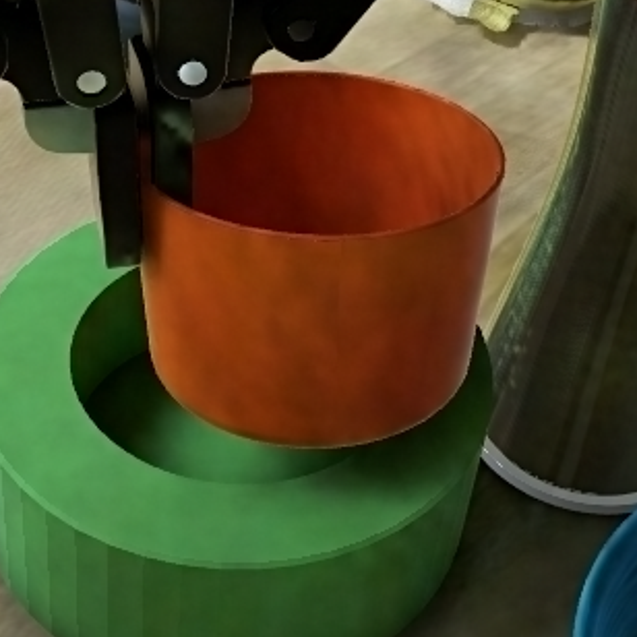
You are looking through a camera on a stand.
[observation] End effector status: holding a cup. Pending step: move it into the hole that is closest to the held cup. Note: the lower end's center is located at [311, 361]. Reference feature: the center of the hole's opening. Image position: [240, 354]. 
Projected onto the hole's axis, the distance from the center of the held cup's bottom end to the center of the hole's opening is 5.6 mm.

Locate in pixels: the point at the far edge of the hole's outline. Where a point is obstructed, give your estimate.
[255, 246]

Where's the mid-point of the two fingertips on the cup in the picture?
[142, 227]

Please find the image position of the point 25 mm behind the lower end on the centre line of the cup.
[315, 259]

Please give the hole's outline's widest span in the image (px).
334

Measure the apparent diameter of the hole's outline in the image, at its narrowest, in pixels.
238

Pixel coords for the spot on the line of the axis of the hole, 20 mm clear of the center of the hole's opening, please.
[246, 286]

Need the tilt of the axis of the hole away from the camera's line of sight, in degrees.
45

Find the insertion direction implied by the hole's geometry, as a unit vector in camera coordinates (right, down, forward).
[-0.15, 0.76, 0.63]

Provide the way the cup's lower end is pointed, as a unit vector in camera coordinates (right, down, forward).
[-0.08, 0.87, 0.49]

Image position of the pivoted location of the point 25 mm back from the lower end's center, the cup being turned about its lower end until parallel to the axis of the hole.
[322, 274]

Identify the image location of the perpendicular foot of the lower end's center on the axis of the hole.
[242, 336]

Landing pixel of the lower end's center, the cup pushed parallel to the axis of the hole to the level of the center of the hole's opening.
[309, 380]

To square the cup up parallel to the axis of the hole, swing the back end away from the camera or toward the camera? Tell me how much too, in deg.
11° toward

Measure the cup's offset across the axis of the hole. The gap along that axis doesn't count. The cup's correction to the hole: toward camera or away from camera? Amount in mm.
Away from camera, 5.6 mm.

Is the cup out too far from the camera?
No

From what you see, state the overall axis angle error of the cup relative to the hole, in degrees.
11
